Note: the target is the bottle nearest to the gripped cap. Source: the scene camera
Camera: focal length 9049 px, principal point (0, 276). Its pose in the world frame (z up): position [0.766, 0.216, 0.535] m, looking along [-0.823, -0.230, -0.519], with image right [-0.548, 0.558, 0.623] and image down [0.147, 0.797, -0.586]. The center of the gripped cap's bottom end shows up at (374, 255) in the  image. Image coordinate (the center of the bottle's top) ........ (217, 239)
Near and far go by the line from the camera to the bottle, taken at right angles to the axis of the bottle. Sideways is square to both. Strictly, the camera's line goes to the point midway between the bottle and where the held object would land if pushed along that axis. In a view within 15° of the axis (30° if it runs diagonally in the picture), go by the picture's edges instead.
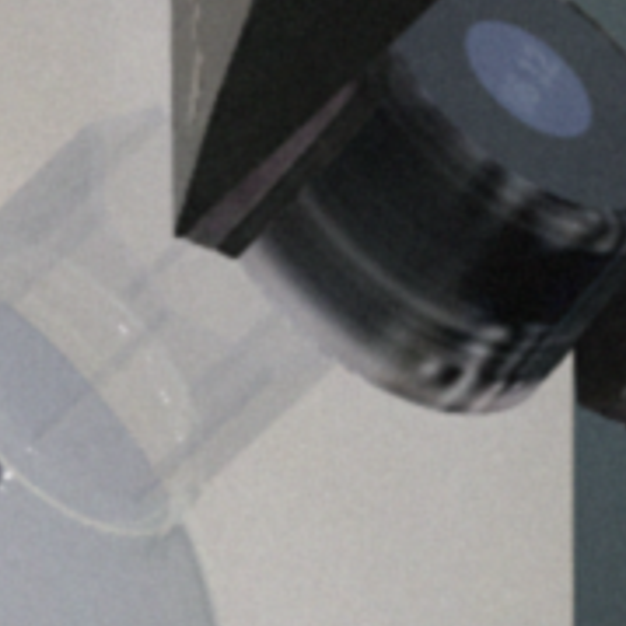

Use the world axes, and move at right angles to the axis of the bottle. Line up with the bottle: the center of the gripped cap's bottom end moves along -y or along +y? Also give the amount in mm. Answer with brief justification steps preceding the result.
Move down in the image ≈ -8.9 mm, along [-0.25, 0.97, 0.00]
Move farther from the camera ≈ 0.6 mm, along [-0.97, -0.25, 0.00]
y: -8.9 × 0.97 + 0.6 × -0.25 = -8.8 mm
So: 8.8 mm -y
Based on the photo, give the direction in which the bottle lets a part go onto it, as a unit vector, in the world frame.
[0.00, 0.00, -1.00]
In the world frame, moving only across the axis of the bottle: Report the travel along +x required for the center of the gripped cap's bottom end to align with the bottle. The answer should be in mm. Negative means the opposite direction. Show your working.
Move down in the image ≈ -8.9 mm, along [-0.25, 0.97, 0.00]
Move farther from the camera ≈ 0.6 mm, along [-0.97, -0.25, 0.00]
x: -8.9 × -0.25 + 0.6 × -0.97 = 1.6 mm
So: 1.6
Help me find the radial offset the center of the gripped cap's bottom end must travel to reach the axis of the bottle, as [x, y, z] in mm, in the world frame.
[1.6, -8.8, 0.0]
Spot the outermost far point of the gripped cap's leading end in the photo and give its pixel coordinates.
(451, 182)
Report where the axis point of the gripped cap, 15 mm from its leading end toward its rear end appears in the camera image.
(489, 126)
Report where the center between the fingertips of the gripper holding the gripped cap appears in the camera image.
(399, 195)
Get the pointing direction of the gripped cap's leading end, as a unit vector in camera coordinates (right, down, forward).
[-0.55, 0.64, 0.53]
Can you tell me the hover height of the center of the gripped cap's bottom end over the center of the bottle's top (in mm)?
9.5
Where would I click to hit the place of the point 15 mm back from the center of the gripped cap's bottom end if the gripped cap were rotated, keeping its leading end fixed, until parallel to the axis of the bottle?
(504, 137)
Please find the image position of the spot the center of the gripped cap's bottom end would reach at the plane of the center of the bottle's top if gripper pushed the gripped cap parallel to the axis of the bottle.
(294, 329)
